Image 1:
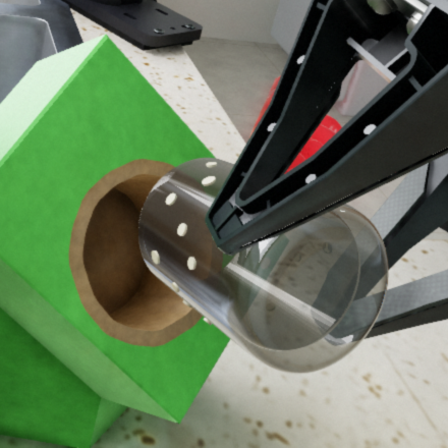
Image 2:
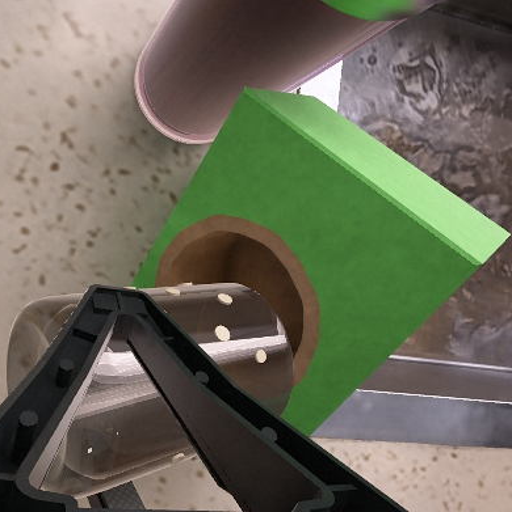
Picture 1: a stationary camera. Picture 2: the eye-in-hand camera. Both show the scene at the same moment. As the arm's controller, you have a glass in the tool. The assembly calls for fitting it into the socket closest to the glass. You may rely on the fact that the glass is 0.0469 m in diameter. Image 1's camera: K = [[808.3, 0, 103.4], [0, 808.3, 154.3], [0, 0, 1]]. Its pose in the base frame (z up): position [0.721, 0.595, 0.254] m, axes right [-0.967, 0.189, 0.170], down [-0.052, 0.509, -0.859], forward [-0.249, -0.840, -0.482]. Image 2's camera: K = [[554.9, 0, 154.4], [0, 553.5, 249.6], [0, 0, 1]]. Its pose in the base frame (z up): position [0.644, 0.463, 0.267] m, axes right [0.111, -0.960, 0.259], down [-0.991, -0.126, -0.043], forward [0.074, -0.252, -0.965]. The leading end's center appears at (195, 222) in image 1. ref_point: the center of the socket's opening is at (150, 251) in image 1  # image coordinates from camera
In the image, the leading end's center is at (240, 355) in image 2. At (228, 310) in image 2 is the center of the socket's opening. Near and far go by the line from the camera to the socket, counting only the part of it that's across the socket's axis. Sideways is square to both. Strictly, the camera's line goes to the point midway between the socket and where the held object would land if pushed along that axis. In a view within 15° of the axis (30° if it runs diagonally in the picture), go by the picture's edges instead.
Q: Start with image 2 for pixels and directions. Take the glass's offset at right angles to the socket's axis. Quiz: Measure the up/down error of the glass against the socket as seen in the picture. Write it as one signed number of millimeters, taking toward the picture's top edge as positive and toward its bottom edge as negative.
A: -13.7 mm
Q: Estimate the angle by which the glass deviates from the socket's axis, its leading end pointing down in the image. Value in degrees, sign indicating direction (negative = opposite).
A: +13.2
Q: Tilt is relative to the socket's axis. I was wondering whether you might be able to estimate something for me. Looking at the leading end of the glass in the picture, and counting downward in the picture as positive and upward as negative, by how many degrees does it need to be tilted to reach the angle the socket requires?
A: -13.2°
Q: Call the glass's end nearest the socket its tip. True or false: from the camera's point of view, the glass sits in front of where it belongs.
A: True
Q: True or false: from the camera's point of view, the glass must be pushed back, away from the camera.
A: True
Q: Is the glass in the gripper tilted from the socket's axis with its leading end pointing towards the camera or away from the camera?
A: towards
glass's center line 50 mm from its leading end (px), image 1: (292, 276)
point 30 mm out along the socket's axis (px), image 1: (209, 254)
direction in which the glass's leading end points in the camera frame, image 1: [-0.41, -0.21, 0.89]
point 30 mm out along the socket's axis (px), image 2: (170, 336)
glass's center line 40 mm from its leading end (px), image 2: (121, 381)
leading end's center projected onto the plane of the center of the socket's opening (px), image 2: (257, 345)
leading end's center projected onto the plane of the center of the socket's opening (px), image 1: (176, 222)
